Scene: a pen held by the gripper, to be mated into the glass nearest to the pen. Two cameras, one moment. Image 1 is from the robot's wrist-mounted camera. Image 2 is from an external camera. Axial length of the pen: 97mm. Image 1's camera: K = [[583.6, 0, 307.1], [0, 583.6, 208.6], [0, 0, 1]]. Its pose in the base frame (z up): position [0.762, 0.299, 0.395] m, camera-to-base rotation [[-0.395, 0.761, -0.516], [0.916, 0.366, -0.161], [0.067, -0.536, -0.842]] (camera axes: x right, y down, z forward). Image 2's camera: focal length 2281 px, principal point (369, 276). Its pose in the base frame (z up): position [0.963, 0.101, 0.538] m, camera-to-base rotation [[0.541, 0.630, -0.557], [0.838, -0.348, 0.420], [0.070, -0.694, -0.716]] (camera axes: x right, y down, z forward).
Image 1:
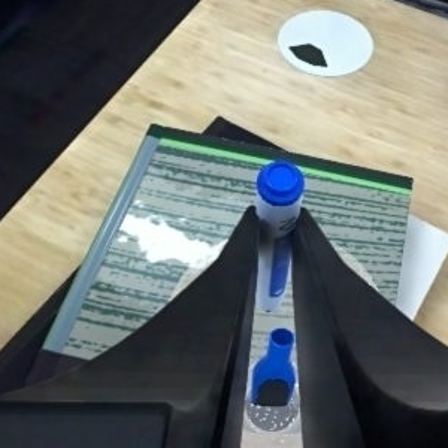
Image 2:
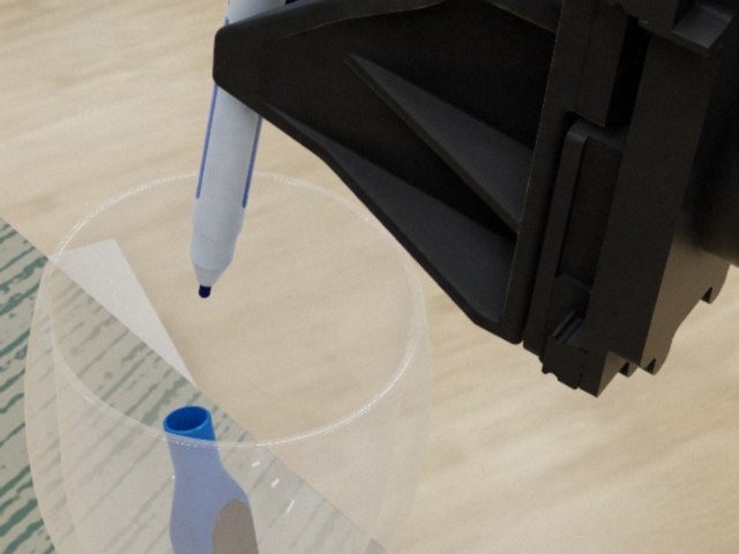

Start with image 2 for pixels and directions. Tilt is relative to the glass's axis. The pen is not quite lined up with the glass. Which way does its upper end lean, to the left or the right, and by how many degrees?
To the right, 6°
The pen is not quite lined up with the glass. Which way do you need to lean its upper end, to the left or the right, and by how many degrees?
To the left, 6°
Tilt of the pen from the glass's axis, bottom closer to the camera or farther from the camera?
farther
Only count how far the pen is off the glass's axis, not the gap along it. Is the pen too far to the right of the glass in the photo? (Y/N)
N
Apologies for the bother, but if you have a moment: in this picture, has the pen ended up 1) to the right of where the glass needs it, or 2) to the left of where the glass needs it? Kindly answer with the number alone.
2
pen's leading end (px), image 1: (268, 309)
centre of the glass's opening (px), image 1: (277, 323)
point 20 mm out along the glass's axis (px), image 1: (279, 301)
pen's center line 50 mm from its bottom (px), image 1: (273, 257)
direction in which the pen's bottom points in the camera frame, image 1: [-0.09, 0.44, 0.89]
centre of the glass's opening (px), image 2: (233, 300)
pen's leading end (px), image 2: (203, 295)
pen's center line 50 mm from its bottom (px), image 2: (235, 122)
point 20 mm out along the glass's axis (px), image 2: (235, 231)
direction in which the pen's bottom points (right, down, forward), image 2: [-0.17, 0.66, 0.74]
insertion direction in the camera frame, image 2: [-0.07, 0.69, 0.72]
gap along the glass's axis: 1.2 mm
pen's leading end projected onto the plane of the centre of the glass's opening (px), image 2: (203, 299)
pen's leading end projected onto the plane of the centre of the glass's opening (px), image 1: (268, 310)
